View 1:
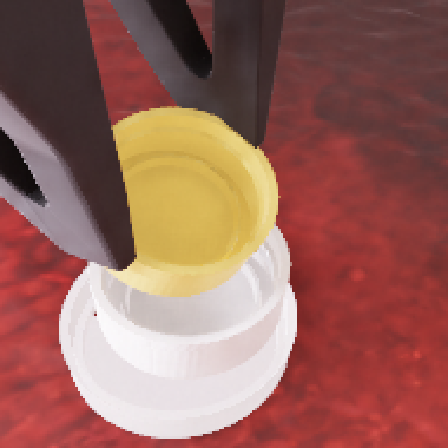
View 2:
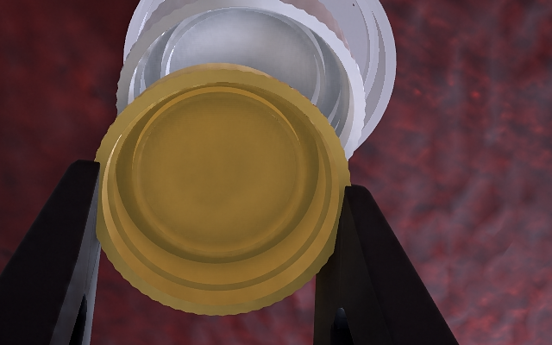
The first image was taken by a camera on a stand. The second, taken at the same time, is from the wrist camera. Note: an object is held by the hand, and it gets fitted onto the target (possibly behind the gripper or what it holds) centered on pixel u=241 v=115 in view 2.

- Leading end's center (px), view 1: (171, 221)
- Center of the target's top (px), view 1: (192, 261)
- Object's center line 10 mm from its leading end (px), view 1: (182, 195)
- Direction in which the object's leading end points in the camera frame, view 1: [-0.41, 0.48, 0.77]
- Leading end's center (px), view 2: (218, 168)
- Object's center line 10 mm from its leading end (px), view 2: (222, 191)
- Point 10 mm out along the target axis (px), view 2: (239, 153)
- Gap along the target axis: 4.2 mm
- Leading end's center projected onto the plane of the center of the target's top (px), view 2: (220, 151)
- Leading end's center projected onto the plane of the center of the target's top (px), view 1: (172, 236)
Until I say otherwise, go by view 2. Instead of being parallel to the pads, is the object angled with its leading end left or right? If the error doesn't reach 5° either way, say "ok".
ok
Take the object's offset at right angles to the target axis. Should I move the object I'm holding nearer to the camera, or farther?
I should move it nearer.
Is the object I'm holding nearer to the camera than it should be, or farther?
It's farther than it should be.
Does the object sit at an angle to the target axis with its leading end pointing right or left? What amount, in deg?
Left, 4°
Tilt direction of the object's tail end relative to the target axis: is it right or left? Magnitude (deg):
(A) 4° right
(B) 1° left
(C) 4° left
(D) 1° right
A
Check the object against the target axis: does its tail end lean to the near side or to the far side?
Near side
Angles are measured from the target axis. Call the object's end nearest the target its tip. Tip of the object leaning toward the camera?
No
